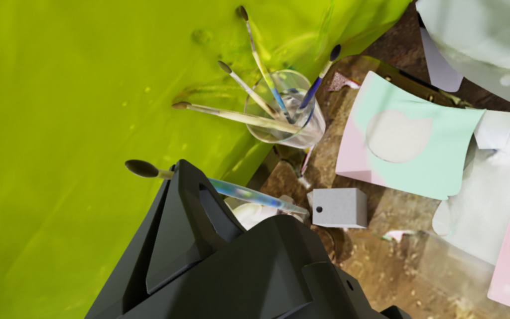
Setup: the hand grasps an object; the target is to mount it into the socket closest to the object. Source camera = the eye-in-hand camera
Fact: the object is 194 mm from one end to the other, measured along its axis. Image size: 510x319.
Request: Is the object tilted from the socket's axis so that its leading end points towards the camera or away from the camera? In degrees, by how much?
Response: 1 degree away

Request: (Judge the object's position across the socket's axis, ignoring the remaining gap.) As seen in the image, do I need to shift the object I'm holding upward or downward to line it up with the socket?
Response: upward

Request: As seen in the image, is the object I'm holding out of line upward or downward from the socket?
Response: downward

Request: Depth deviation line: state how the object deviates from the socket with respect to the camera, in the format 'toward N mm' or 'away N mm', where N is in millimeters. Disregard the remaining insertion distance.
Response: toward 8 mm

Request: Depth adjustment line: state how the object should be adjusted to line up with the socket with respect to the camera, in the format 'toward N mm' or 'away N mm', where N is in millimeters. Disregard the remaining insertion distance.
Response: away 8 mm

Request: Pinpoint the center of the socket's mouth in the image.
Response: [319, 209]

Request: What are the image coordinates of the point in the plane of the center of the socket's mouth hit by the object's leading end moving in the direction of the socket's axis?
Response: [325, 217]

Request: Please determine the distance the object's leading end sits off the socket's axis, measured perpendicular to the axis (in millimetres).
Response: 10

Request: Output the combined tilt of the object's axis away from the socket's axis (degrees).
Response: 1
